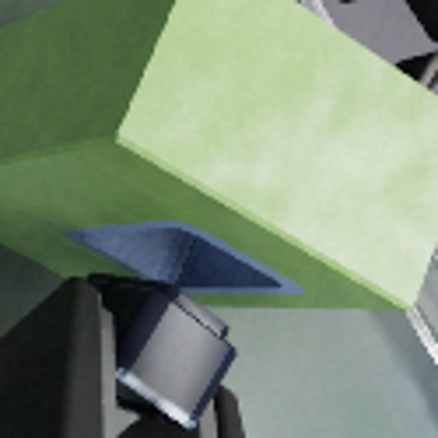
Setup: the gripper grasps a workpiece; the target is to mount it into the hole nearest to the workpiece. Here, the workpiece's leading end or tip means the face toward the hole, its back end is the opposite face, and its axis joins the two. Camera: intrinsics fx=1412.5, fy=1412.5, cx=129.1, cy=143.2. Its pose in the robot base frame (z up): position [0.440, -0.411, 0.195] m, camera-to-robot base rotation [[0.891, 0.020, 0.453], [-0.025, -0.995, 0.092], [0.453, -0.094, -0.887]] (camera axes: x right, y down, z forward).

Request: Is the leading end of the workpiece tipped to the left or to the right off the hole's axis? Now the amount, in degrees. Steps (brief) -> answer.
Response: Leading end at (157, 298)
10 mm back along its center line: (116, 366)
If it were straight, that would be at (127, 371)
The difference has a component of 11.9 px to the left
At about 8.03 px/mm, that's 11.9 / 8.03 = 1.5 mm
Its back end leans asin(1.5 / 10) = 9° that way, so its leading end points to the right
Answer: Right, 9°

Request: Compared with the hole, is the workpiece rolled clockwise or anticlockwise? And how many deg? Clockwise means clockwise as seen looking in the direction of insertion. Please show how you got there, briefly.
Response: Across its leading end, its midline runs from (126, 275) to (187, 321)
Matched to the hole, that would run from (126, 275) to (188, 321)
So it's rolled about 2° clockwise
Answer: Clockwise, 2°

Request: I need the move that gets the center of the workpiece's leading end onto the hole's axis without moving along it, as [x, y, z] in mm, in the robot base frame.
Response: [-2.1, 1.1, 5.7]

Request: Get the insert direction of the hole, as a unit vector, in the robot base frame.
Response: [0.45, 0.89, 0.00]

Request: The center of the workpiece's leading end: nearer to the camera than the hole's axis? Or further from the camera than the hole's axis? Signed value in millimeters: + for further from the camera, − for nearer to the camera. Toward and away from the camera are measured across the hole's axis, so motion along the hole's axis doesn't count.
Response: 6.2

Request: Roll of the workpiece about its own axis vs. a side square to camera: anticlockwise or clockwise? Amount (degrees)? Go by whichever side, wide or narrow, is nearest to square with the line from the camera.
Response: Clockwise, 26°

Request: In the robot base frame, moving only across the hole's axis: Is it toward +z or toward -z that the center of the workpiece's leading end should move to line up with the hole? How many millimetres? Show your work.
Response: Move to the right ≈ 0.3 mm, along [0.80, -0.41, 0.44]
Move further from the camera ≈ -6.2 mm, along [0.39, -0.20, -0.90]
z: 0.3 × 0.44 + -6.2 × -0.9 = 5.7 mm
Answer: +z, 5.7 mm
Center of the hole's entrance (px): (176, 260)
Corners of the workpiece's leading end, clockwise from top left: (86, 270), (172, 281), (236, 330), (144, 313)
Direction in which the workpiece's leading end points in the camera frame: [0.51, -0.81, 0.28]
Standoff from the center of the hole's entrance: 4.1 mm
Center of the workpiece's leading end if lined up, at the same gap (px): (163, 290)
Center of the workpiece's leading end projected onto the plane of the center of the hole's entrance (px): (169, 269)
